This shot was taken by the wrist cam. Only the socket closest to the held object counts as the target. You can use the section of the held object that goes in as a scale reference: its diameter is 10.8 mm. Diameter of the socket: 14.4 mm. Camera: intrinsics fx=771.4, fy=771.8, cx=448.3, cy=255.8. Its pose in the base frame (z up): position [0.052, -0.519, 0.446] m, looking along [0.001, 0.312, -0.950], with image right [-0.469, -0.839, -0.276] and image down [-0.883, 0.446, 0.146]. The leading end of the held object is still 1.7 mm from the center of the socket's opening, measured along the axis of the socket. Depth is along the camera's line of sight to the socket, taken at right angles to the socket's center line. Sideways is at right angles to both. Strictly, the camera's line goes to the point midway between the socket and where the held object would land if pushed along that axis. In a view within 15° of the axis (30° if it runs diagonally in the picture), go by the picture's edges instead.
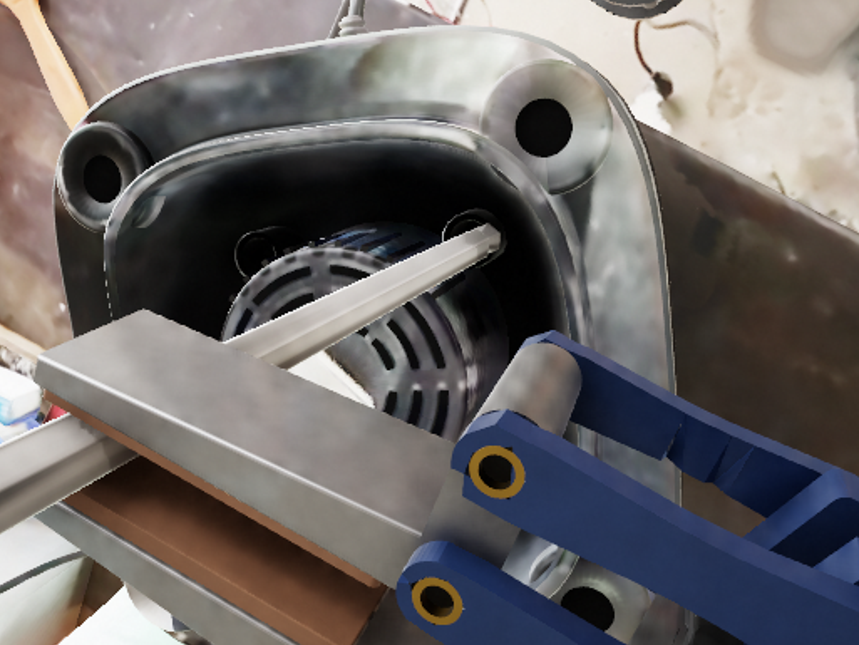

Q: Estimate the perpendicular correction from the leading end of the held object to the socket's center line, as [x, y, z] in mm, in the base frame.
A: [2.3, 8.1, 0.0]
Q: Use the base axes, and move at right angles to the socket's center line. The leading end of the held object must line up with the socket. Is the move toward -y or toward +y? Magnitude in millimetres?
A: +y, 8 mm
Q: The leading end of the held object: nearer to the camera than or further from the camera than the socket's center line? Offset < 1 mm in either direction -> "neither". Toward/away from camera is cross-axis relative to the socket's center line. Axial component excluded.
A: Nearer
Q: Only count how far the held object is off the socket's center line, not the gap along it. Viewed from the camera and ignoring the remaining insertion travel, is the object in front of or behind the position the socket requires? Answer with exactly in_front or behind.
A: in_front
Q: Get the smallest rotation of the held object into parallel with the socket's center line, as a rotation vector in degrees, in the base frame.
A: [7, -1, 0]
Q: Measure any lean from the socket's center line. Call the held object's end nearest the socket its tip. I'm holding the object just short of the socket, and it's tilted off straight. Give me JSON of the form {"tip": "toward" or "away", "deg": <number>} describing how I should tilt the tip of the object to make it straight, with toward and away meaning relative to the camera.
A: {"tip": "away", "deg": 7}
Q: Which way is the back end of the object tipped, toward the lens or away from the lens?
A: Away from the lens
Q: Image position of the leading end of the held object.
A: (490, 237)
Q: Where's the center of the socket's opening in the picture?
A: (468, 241)
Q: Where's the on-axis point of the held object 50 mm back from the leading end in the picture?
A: (433, 266)
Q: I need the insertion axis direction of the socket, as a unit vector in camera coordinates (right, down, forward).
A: [0.28, -0.15, 0.95]
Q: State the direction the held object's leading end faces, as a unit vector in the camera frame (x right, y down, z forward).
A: [0.38, -0.19, 0.91]
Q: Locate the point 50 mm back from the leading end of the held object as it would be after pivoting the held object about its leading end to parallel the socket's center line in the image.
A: (451, 258)
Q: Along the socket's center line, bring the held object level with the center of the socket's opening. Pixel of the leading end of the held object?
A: (491, 236)
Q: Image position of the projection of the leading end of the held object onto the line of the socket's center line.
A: (467, 241)
